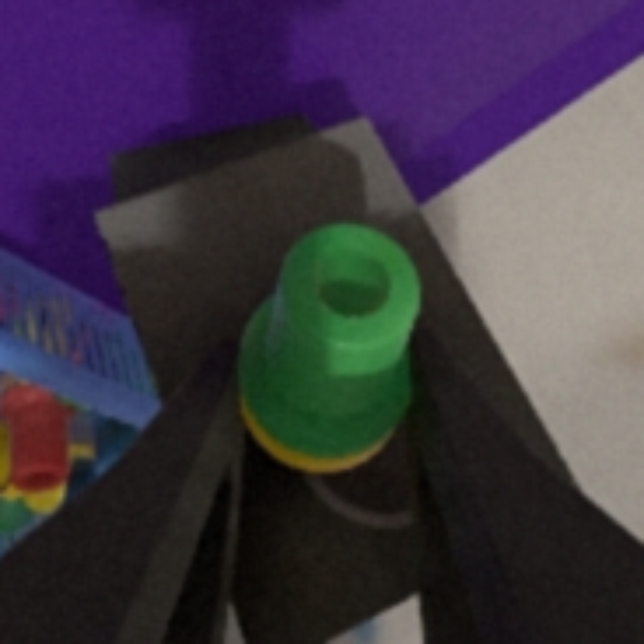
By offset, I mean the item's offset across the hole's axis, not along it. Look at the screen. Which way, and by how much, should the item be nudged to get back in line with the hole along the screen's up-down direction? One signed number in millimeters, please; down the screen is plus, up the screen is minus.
+3.2 mm
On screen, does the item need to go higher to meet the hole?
No
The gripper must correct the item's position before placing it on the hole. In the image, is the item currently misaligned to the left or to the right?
To the left
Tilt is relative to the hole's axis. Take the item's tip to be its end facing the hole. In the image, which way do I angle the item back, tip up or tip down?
Tip up
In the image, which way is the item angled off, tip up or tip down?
Tip down
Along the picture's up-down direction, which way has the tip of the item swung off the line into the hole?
Downward
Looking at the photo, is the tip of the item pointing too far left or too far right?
It's pointing too far left.
